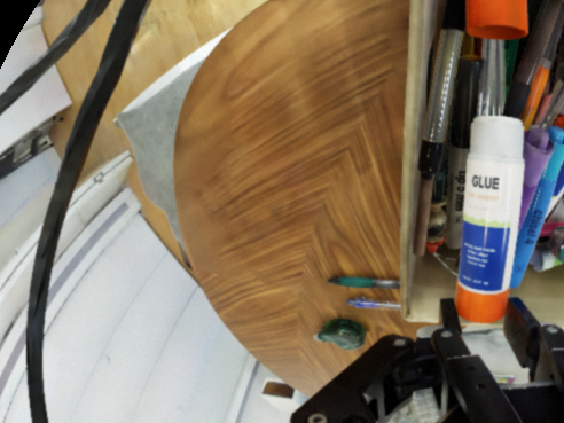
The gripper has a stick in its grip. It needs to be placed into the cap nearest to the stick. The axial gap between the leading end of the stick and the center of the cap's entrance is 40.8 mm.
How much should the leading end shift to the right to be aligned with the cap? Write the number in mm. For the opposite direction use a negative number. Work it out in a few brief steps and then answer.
Leading end at [497, 118], cap at [497, 32]
Gap along the axis ≈ 40.8 mm
Pushed straight in, it lands at [497, 32]
Its miss has a component of 0.2 px to the left
Scale that way ≈ 2.24 px/mm
Offset = 0.2 / 2.24 = 0.1 mm
Answer: +0.1

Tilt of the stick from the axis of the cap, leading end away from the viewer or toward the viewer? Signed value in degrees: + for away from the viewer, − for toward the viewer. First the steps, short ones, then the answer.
If it were straight, the stick would be seen about 90° from end-on
It's seen about 82° from end-on
Its rear end leans 90 - 82 = 8° toward the viewer, so its leading end points away from the viewer
Answer: +8

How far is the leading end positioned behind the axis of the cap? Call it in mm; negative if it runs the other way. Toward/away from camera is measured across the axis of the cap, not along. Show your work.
Leading end at [497, 118], cap at [497, 32]
Gap along the axis ≈ 40.8 mm
Pushed straight in, it lands at [497, 32]
Its miss has a component of 0.2 px away from the viewer
Scale that way ≈ 0.56 px/mm
Offset = 0.2 / 0.56 = 0.4 mm
Answer: +0.4

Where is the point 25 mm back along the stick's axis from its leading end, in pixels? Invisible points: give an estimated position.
[495, 172]

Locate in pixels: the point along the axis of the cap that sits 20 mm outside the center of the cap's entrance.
[498, 74]

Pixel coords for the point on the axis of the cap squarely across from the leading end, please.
[497, 118]
